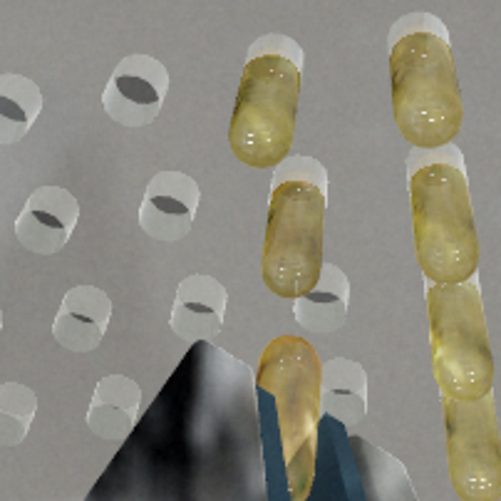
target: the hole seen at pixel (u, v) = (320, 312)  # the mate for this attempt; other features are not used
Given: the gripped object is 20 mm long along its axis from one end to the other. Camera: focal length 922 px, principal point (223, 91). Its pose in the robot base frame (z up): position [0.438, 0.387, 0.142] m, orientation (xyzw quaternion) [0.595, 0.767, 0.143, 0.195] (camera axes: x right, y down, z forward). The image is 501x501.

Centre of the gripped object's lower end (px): (291, 346)
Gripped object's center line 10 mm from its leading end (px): (284, 422)
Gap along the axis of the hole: 17.2 mm
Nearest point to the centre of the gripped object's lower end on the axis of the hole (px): (314, 424)
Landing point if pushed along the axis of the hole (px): (301, 241)
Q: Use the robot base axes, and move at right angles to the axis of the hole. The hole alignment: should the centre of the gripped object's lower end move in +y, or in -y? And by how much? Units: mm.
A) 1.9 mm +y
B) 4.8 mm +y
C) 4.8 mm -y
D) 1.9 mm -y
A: B
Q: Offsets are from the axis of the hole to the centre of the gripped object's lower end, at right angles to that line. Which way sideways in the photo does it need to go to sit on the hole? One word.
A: right
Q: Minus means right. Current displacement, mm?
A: 2.8 mm
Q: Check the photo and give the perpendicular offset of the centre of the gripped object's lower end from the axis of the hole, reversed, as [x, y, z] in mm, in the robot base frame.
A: [9.2, 4.8, 0.0]
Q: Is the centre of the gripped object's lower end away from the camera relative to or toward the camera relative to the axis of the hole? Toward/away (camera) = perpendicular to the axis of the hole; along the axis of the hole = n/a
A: Toward
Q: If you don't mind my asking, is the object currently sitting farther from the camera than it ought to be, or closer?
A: closer
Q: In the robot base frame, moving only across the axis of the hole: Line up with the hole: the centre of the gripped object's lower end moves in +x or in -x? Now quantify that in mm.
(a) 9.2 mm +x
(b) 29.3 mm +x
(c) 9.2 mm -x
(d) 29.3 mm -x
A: a
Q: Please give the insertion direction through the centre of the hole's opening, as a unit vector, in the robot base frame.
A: [0.00, 0.00, -1.00]
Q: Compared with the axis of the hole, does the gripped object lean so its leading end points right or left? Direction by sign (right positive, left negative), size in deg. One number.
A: 0
